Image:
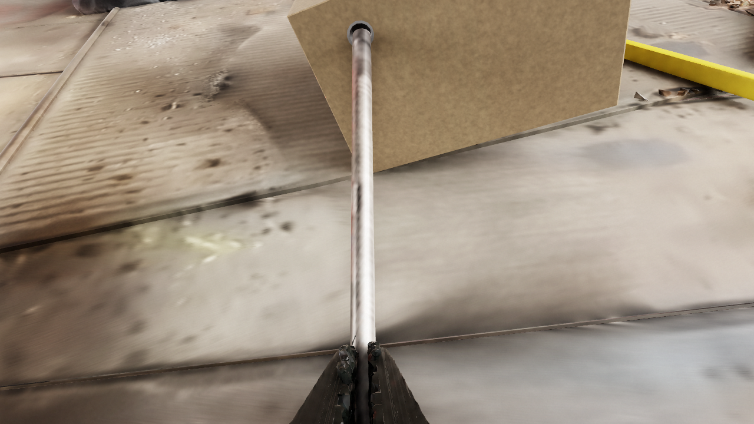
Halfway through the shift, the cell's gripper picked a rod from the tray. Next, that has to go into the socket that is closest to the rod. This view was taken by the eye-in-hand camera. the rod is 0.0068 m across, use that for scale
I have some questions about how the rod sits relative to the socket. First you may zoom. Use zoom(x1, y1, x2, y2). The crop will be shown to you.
zoom(320, 0, 430, 110)
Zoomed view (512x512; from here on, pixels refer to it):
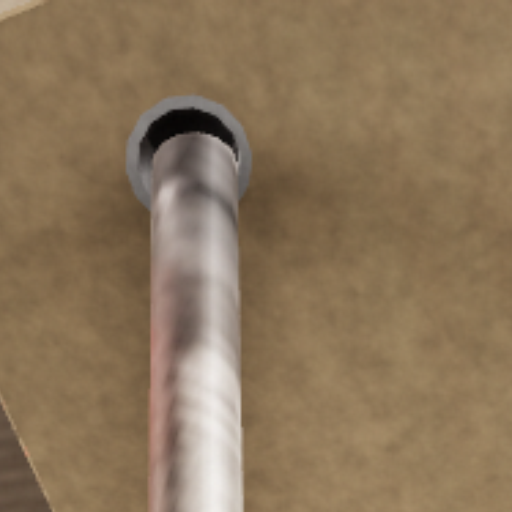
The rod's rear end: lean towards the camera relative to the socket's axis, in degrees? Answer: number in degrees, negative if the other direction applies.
-25
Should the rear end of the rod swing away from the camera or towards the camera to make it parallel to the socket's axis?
towards
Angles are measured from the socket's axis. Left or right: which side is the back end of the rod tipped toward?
Right
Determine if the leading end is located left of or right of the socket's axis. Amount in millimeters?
right, 0.5 mm
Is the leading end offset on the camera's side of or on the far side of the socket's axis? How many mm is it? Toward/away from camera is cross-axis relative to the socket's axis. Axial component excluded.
camera's side, 0.5 mm
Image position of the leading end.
(194, 167)
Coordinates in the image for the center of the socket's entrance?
(188, 162)
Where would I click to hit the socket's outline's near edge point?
(191, 107)
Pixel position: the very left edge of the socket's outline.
(137, 158)
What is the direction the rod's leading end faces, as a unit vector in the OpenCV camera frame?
[-0.02, -0.93, 0.35]
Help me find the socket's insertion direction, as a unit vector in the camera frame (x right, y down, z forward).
[-0.01, -0.70, 0.71]
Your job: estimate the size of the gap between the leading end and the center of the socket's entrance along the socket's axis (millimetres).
2.3 mm
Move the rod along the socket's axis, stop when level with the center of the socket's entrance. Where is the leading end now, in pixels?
(195, 156)
